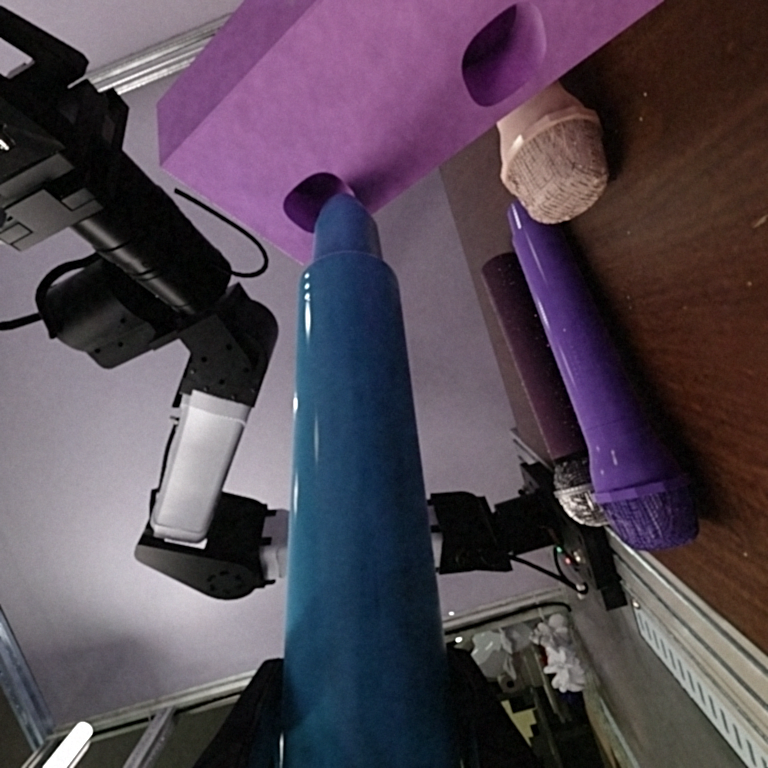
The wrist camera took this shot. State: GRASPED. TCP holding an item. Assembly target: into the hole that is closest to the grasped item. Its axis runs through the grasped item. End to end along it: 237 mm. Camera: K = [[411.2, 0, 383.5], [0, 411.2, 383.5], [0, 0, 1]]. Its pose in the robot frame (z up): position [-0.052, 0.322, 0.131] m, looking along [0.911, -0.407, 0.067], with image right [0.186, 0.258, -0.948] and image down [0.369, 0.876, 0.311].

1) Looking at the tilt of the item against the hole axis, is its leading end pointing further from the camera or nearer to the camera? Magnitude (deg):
further, 5°

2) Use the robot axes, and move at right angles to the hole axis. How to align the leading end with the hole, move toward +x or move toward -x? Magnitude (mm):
-x, 3.6 mm

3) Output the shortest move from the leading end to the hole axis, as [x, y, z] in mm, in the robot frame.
[-3.6, 0.0, 8.1]

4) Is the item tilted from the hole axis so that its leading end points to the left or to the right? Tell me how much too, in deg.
right, 10°

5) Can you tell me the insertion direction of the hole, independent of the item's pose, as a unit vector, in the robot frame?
[0.00, -1.00, 0.00]

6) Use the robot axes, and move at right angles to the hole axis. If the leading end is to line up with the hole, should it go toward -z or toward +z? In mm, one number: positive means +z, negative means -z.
8.1

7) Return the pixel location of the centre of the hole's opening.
(320, 205)

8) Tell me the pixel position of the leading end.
(346, 212)

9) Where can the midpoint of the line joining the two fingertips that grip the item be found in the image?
(370, 673)

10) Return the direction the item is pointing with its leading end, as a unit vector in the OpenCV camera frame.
[-0.07, -0.88, 0.47]

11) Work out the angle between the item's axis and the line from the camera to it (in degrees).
39°

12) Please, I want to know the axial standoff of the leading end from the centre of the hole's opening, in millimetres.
3.8 mm

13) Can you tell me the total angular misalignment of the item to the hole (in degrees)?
11°
